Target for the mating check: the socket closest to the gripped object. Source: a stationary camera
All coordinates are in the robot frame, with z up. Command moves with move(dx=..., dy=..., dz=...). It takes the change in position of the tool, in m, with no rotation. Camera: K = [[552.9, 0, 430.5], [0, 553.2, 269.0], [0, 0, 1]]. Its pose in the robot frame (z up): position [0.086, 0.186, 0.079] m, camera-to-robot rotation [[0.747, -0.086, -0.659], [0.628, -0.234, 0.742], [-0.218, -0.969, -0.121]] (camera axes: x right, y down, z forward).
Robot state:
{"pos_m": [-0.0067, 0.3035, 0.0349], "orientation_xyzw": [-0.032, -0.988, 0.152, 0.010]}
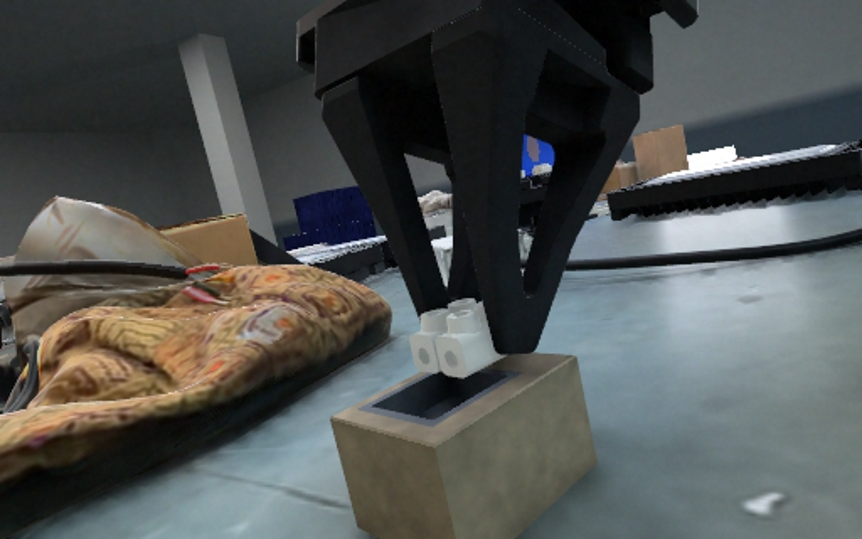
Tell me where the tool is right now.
[-0.0067, 0.3035, 0.0349]
